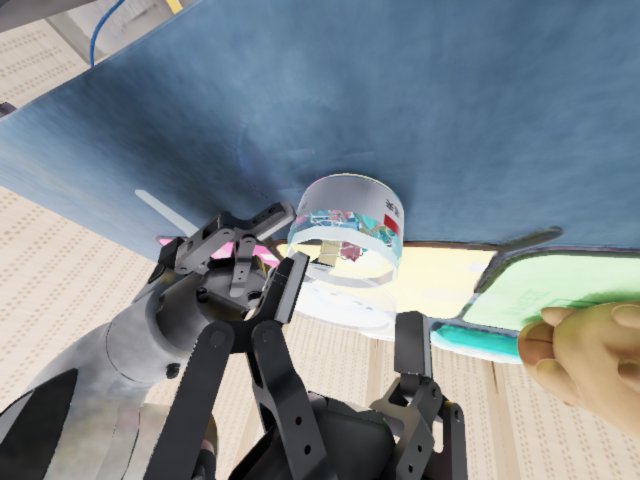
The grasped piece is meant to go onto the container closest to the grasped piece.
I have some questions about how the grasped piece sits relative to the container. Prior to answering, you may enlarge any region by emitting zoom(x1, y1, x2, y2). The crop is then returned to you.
zoom(240, 160, 470, 390)
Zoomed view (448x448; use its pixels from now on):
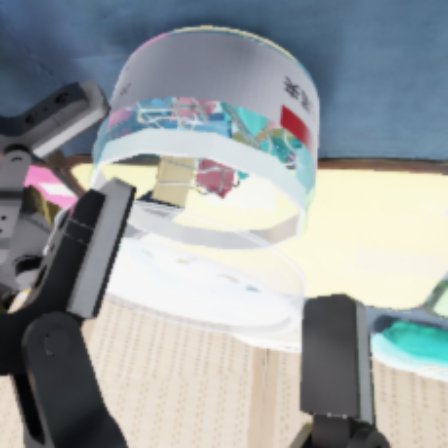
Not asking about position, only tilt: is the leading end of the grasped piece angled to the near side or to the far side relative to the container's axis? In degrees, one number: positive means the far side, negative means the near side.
2
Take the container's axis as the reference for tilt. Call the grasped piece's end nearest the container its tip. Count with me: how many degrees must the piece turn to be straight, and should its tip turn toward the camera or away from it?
2 degrees, toward the camera.
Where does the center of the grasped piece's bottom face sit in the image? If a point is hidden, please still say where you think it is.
[173, 262]
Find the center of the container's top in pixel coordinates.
[193, 210]
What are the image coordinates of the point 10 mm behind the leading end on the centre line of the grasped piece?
[167, 285]
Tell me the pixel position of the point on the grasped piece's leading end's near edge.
[183, 209]
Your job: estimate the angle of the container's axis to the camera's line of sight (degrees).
67°
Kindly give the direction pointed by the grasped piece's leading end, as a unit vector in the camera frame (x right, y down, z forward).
[0.26, -0.81, 0.52]
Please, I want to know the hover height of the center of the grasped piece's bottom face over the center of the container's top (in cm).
2.49 cm
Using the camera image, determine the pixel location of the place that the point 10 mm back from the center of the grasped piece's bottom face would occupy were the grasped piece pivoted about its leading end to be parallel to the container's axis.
[168, 286]
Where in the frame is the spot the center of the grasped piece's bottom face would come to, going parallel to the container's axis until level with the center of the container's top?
[185, 207]
